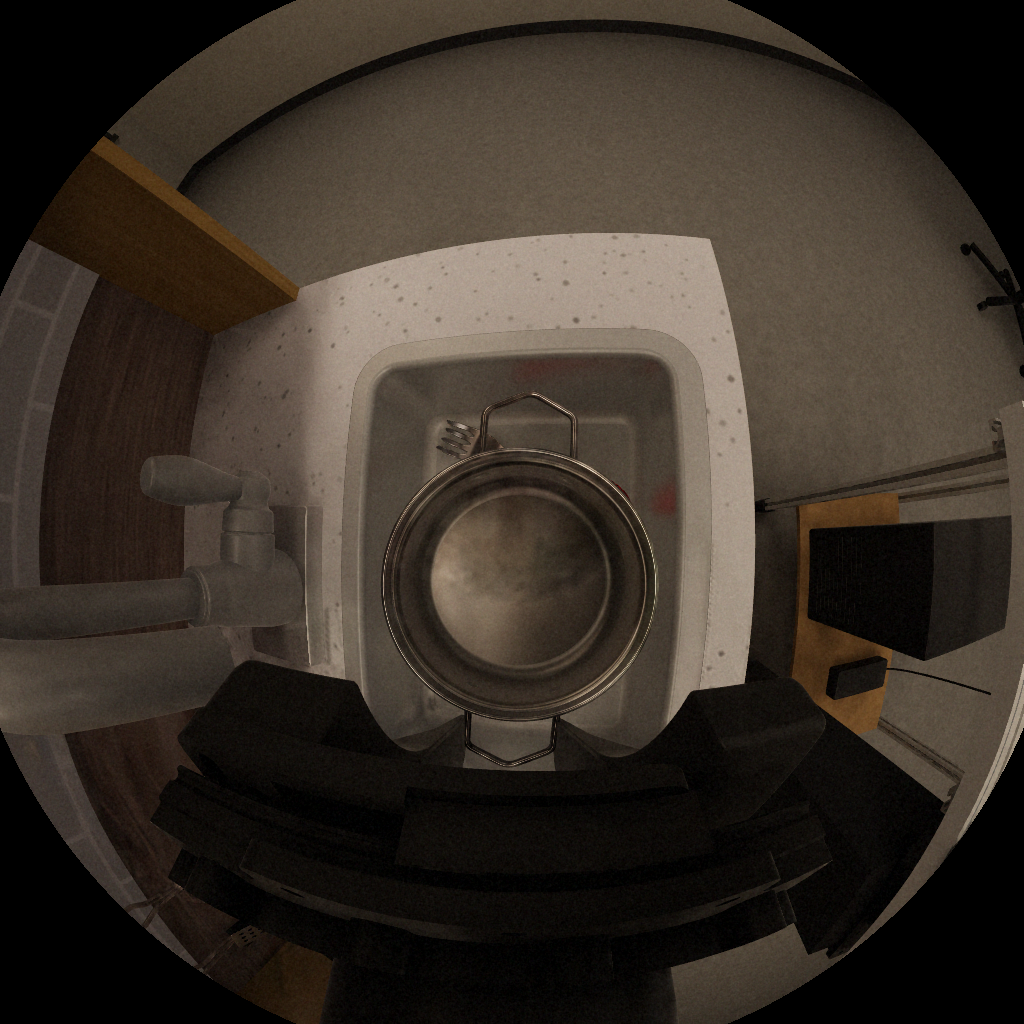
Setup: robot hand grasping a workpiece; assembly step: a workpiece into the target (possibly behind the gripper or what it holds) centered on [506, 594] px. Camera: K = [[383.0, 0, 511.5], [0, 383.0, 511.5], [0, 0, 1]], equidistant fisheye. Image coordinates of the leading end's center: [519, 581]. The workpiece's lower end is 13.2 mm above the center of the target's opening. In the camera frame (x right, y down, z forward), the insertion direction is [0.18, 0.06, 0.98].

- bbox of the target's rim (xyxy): [372, 352, 671, 807]
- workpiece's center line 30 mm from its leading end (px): [520, 589]
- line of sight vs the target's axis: 14.5 degrees
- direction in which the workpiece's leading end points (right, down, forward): [0.01, 0.09, 1.00]
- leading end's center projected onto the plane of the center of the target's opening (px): [524, 578]

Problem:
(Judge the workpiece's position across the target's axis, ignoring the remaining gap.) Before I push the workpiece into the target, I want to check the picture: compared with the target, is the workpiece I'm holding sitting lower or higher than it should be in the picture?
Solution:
higher

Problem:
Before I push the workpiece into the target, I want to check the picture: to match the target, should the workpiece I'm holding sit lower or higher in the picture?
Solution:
lower

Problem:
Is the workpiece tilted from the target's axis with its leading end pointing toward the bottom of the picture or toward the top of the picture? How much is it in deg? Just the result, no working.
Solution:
down, 1.7 degrees

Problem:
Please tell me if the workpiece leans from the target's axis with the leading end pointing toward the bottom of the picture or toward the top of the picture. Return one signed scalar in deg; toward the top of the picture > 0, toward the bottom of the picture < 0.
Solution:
-1.7

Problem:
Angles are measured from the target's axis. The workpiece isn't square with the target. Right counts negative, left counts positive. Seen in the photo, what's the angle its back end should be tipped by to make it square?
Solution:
10.3°

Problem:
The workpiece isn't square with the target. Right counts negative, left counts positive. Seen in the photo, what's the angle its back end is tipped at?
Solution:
-10.3°
